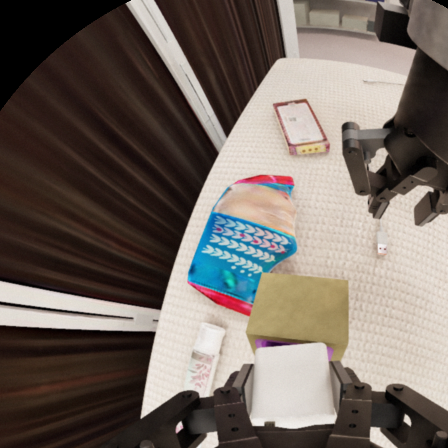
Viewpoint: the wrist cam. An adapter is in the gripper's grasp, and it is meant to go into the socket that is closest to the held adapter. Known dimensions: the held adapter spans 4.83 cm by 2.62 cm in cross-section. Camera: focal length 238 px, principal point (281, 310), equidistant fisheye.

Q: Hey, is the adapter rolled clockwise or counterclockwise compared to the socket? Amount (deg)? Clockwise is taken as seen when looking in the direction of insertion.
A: counterclockwise, 6.0°
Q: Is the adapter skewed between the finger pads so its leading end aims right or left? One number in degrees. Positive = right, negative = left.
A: 0.0
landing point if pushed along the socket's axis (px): (293, 341)
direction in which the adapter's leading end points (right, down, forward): [0.00, -0.74, 0.68]
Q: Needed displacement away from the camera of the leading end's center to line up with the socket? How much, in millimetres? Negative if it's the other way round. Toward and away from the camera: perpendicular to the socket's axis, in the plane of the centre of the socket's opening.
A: 18.7
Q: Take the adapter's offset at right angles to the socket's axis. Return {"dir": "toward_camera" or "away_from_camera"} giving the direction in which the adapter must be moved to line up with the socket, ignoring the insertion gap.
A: {"dir": "away_from_camera"}
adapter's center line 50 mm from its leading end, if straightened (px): (280, 426)
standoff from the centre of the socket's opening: 10.7 mm
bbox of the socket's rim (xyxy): [260, 340, 327, 362]
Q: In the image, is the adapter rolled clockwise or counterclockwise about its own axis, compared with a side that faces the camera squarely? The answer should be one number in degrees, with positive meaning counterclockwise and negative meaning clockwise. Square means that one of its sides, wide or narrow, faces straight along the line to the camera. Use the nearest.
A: 5.3
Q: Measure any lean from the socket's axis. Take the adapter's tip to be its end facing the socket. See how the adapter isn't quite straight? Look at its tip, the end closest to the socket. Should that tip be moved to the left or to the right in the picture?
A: Right
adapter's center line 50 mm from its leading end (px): (293, 424)
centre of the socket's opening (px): (293, 352)
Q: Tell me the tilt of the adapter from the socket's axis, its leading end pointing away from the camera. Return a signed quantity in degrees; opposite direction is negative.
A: 9.0
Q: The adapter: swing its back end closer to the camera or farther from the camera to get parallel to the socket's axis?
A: farther
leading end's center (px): (291, 355)
